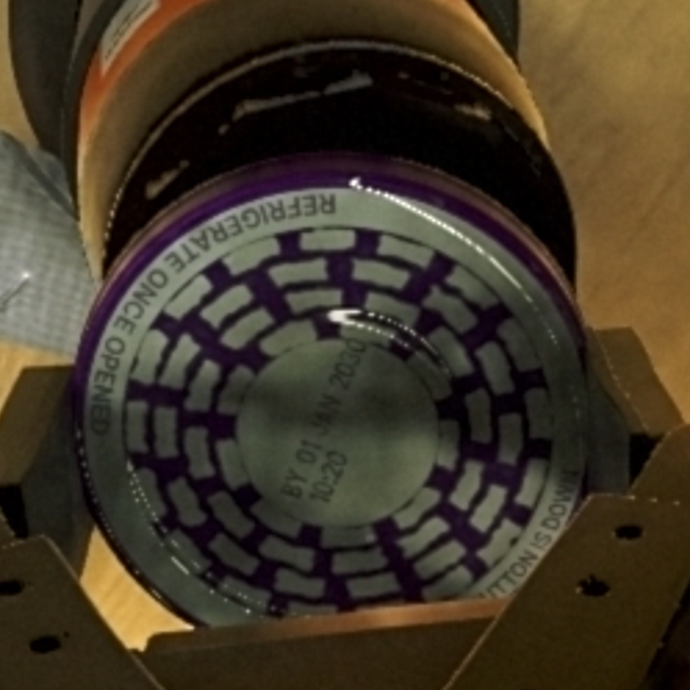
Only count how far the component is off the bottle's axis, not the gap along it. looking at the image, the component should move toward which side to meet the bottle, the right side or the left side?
the right side

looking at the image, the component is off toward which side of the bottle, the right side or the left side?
the left side

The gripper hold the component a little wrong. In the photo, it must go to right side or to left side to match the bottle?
Right side

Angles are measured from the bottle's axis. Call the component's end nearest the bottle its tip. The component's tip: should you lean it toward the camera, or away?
toward

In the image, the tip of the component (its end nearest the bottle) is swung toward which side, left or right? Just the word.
right

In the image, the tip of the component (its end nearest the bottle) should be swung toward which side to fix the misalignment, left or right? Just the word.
left

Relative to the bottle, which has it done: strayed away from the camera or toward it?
away

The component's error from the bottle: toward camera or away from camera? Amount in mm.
Away from camera, 9 mm.

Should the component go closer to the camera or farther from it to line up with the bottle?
Closer
